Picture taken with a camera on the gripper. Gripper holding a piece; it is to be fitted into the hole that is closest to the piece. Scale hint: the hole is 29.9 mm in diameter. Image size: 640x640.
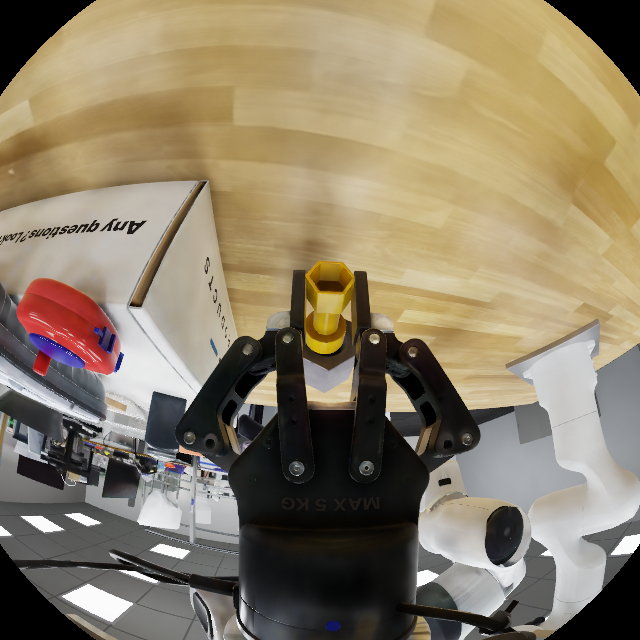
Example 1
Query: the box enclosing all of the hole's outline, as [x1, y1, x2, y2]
[307, 321, 346, 356]
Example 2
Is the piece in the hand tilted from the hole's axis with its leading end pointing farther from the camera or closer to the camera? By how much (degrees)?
2° closer
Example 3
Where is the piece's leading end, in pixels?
[324, 337]
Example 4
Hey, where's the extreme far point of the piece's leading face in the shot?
[326, 321]
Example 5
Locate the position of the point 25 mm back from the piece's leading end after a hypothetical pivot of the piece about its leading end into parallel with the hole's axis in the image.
[326, 319]
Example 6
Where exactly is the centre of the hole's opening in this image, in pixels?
[327, 338]
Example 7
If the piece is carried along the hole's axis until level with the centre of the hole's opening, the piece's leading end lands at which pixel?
[324, 338]
